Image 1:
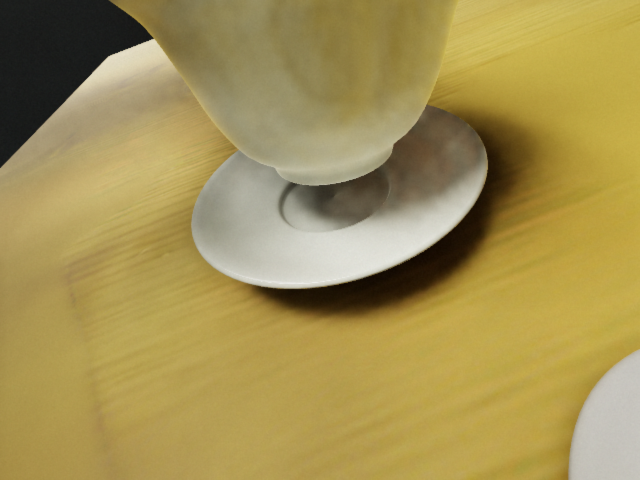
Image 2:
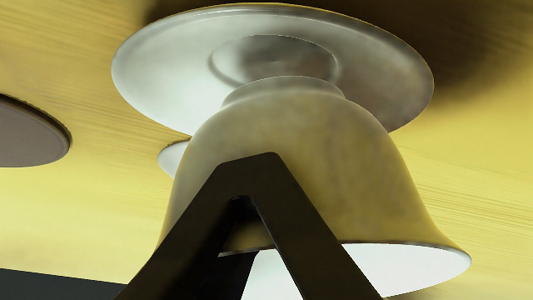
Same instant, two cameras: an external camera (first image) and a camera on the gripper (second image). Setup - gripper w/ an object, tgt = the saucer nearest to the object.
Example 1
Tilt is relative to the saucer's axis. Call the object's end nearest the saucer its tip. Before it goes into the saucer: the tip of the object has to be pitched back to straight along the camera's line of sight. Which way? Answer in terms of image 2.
Toward the lens
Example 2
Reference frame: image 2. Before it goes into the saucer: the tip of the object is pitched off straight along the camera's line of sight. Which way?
Away from the lens
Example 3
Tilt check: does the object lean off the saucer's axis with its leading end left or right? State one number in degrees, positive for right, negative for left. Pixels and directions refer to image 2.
-8
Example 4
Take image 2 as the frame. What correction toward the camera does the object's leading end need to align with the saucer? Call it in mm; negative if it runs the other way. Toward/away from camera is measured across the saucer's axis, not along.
0.6
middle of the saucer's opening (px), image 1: (327, 168)
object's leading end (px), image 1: (333, 156)
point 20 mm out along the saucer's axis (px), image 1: (309, 108)
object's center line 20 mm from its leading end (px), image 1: (321, 90)
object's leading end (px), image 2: (282, 105)
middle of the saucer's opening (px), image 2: (271, 95)
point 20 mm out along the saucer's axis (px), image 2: (267, 160)
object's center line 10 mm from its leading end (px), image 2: (285, 136)
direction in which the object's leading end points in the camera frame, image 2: [-0.07, -0.92, 0.38]
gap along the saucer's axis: 2.6 mm
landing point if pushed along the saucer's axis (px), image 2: (282, 97)
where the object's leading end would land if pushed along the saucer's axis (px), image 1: (335, 163)
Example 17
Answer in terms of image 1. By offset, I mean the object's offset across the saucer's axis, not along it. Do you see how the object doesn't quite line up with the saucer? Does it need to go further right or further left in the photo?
It needs to go further left.
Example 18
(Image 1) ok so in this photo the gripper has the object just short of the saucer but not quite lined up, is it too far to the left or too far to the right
too far to the right
